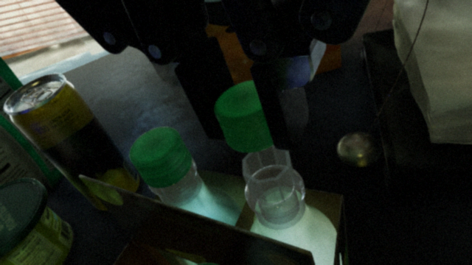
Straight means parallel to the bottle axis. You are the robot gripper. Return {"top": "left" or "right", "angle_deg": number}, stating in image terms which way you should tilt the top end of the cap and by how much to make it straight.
{"top": "right", "angle_deg": 2}
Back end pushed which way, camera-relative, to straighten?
Toward the camera.
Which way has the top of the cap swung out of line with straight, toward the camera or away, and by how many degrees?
Away from the camera, 3°
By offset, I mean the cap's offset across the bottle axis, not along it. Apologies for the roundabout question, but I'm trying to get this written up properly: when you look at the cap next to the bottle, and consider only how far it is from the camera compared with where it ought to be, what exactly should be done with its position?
Move it closer to the camera
